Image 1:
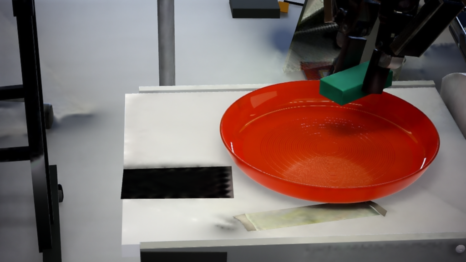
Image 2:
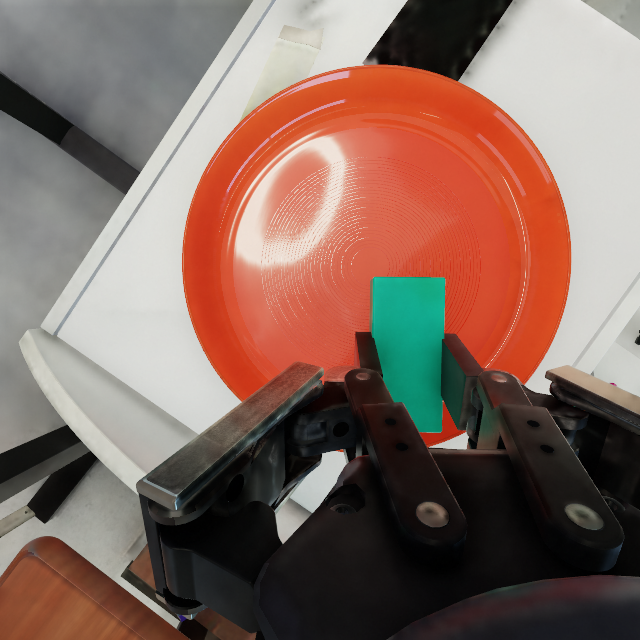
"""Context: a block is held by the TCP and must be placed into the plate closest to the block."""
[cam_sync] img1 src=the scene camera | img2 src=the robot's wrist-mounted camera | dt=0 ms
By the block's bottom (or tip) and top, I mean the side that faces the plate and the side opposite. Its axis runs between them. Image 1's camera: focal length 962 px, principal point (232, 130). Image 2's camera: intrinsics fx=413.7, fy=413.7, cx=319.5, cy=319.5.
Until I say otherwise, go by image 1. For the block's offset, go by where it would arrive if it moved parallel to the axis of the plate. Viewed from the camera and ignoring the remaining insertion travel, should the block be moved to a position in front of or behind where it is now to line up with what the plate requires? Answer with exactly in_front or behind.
in_front
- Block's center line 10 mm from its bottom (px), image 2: (406, 353)
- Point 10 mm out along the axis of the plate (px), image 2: (374, 261)
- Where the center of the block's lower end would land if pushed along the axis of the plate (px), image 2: (393, 346)
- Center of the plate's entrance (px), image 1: (329, 130)
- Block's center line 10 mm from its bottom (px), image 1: (356, 79)
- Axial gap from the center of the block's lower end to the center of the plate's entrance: 21.7 mm
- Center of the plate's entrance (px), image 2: (372, 264)
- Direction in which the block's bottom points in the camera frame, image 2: [0.03, -0.02, 1.00]
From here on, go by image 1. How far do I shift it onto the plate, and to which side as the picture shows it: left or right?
19.2 mm to the left
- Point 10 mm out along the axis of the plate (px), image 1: (330, 120)
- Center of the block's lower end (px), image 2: (401, 351)
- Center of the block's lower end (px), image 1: (355, 90)
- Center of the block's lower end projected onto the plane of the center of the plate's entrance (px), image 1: (353, 112)
